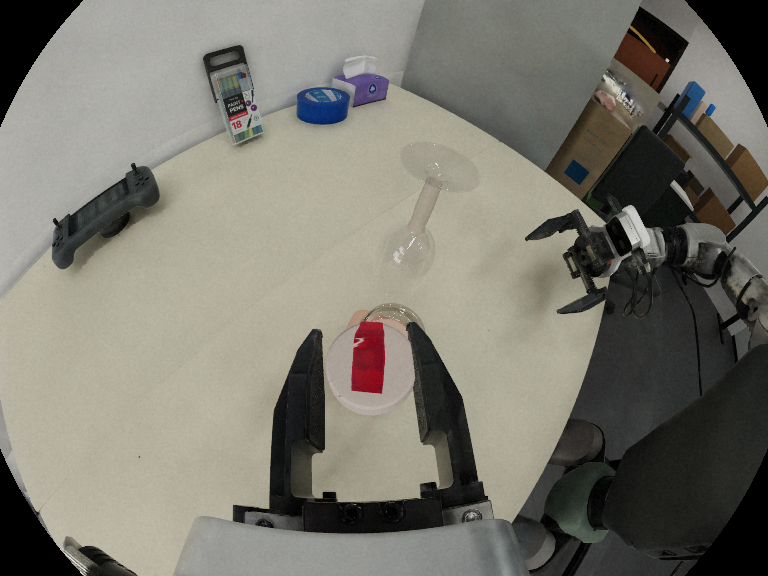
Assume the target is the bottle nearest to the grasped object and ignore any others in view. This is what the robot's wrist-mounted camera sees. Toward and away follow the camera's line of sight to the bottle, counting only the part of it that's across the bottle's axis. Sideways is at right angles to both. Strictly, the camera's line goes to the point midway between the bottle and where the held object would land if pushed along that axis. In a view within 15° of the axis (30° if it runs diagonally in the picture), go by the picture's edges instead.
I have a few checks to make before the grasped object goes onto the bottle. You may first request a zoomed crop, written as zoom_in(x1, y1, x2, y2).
zoom_in(260, 250, 510, 500)
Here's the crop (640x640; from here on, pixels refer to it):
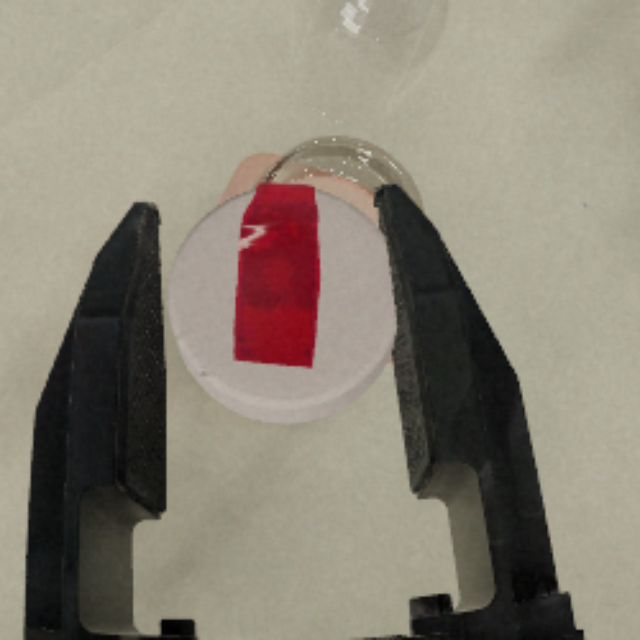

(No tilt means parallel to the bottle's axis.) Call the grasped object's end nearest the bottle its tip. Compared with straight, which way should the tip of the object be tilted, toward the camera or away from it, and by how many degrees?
Toward the camera, 5°

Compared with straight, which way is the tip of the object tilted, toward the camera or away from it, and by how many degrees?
Away from the camera, 5°

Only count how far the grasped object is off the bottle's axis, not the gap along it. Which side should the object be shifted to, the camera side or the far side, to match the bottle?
The far side, 28.0 mm.

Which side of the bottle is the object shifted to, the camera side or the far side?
The camera side, 28.0 mm.

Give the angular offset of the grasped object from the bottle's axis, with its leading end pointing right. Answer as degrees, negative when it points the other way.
8

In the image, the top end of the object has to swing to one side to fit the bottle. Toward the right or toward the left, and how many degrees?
Toward the right, 8°
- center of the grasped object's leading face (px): [286, 312]
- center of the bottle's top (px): [344, 210]
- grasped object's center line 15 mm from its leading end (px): [284, 289]
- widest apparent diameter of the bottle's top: 171 px
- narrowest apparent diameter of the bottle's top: 153 px
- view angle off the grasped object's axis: 14 degrees
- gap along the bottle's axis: 0.0104 m
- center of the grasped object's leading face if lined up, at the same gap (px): [356, 190]
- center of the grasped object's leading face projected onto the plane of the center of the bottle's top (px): [278, 324]
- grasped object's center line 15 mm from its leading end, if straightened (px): [300, 289]
